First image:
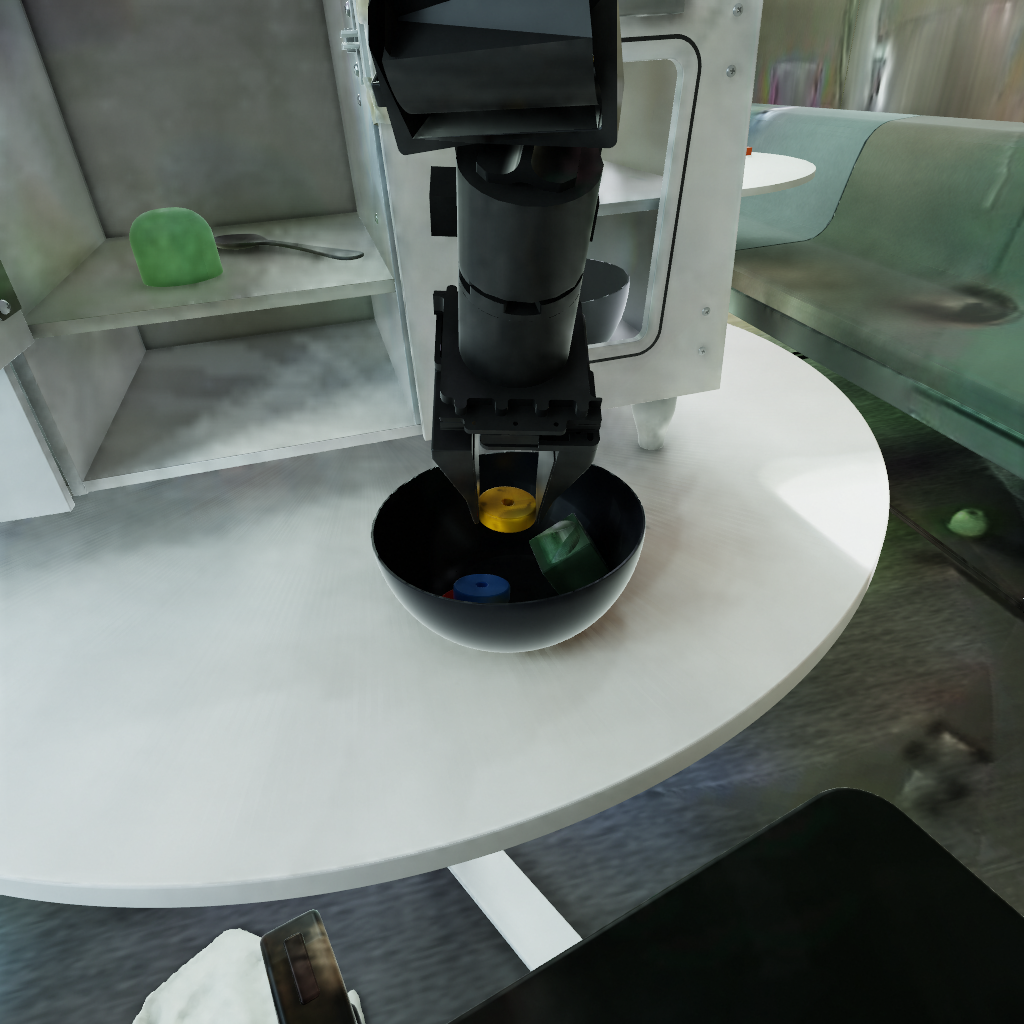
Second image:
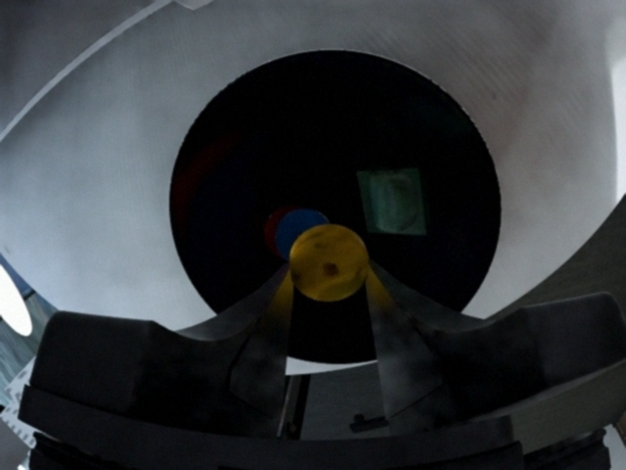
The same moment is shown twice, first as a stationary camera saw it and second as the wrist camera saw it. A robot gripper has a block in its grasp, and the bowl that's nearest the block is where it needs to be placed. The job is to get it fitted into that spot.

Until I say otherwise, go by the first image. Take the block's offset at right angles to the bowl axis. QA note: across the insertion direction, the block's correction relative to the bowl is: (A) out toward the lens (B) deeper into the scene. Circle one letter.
B
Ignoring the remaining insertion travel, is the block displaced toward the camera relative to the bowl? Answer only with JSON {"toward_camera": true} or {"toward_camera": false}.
{"toward_camera": true}
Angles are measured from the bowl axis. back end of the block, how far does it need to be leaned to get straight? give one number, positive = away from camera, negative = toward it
+3°
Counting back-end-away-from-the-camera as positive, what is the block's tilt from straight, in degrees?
-3 degrees
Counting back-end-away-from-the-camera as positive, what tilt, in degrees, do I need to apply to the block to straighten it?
3 degrees
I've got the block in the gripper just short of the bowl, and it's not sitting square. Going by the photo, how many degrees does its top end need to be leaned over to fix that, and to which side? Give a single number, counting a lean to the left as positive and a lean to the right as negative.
7°
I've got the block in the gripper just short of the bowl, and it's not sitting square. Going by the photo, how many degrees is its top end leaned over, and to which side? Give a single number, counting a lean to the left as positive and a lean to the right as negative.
-7°
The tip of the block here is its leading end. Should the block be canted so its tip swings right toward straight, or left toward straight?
Right
